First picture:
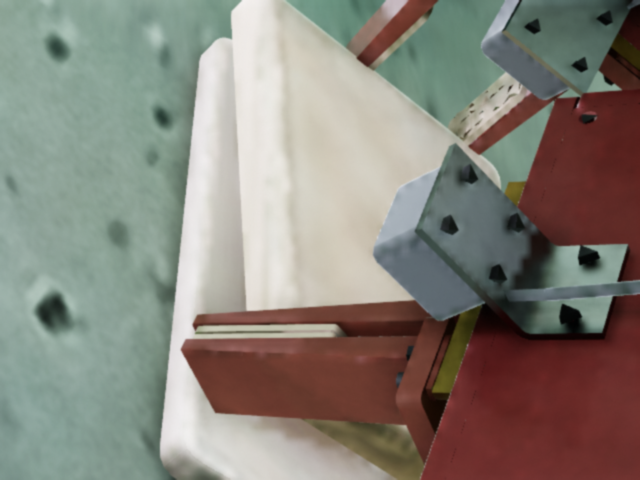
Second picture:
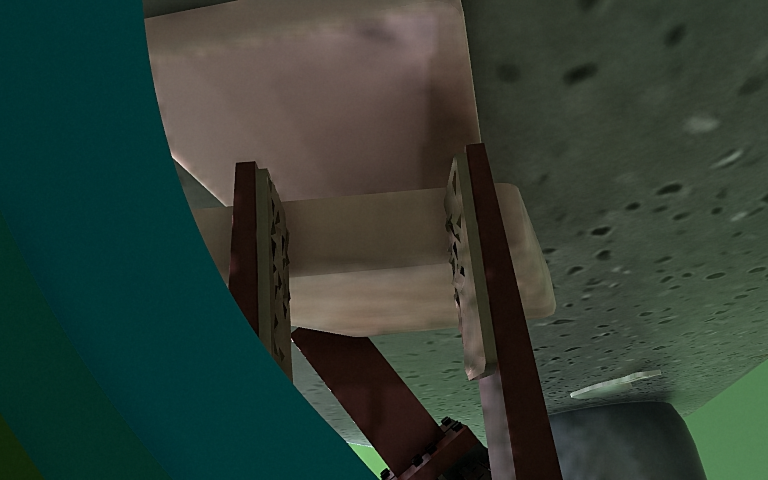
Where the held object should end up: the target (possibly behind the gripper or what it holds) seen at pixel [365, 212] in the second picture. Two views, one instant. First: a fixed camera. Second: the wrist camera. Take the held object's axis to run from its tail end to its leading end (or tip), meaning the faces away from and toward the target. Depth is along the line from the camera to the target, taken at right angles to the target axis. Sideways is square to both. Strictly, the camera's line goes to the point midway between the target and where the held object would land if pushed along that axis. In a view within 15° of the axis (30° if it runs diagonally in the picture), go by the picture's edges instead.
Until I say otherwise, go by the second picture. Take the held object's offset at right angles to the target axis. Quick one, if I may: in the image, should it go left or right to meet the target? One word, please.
left
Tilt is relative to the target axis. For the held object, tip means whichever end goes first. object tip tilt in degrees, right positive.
2
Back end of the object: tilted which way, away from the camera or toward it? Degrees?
Away from the camera, 8°
